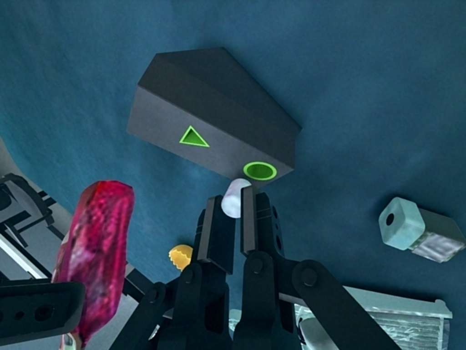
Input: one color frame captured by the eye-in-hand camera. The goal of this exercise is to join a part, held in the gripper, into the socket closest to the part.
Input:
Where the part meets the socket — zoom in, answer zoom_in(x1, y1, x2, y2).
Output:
zoom_in(190, 140, 290, 240)
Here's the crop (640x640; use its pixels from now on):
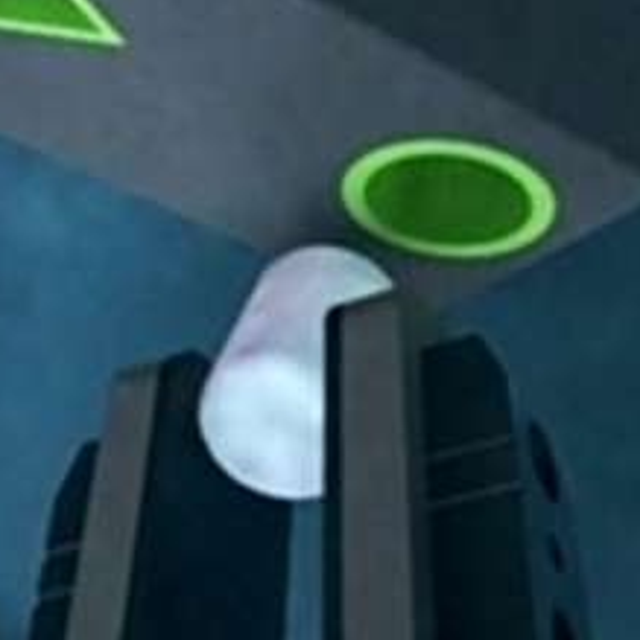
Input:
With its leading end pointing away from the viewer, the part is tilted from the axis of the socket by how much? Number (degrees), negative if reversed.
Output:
31
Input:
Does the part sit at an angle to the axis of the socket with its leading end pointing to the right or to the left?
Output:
Right
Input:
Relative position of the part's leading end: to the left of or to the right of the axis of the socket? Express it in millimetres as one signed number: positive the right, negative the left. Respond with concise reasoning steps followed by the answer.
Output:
Leading end at (329,309), socket at (446,202)
Gap along the axis ≈ 7.5 mm
Pushed straight in, it lands at (340,243)
Its miss has a component of 99.5 px to the left
Scale that way ≈ 10.44 px/mm
Offset = 99.5 / 10.44 = 9.5 mm
So: -9.5
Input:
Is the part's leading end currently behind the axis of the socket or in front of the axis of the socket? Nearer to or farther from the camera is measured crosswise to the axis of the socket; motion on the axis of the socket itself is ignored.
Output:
Behind
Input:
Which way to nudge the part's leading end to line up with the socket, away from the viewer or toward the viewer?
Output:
Toward
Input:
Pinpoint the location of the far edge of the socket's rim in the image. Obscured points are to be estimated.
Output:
(438,244)
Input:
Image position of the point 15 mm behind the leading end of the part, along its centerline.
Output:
(296,393)
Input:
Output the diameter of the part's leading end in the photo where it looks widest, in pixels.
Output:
153
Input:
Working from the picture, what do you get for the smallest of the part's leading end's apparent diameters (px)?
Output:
129
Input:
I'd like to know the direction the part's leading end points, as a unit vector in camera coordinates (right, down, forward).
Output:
[0.23, -0.44, 0.87]
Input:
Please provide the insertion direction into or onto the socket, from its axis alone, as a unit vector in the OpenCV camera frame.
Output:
[0.16, -0.85, 0.51]
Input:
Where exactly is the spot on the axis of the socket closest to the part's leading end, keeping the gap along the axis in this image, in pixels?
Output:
(438,271)
